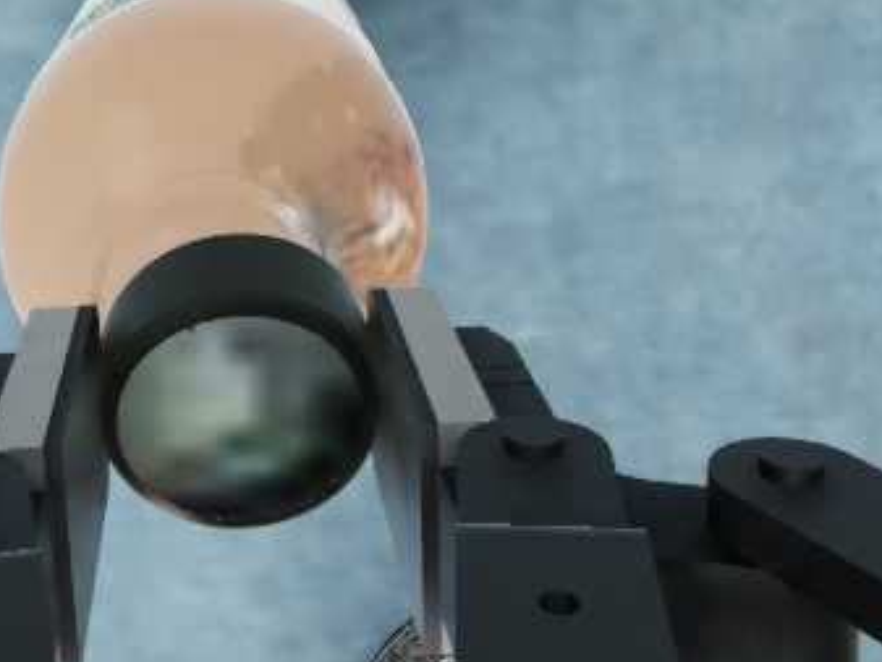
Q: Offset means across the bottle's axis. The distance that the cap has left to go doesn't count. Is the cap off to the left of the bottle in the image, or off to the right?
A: It's off to the right.
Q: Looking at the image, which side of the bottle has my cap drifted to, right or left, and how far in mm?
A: Right, 3.1 mm
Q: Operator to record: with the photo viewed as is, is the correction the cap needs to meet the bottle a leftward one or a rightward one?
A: Leftward
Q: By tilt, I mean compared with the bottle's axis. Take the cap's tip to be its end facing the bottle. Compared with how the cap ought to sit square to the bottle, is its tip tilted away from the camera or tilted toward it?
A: Toward it
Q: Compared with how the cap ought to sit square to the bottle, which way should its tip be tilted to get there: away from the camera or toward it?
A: Away from the camera
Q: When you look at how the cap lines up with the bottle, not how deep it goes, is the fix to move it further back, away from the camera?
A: Yes
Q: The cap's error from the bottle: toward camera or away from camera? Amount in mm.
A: Toward camera, 0.7 mm.
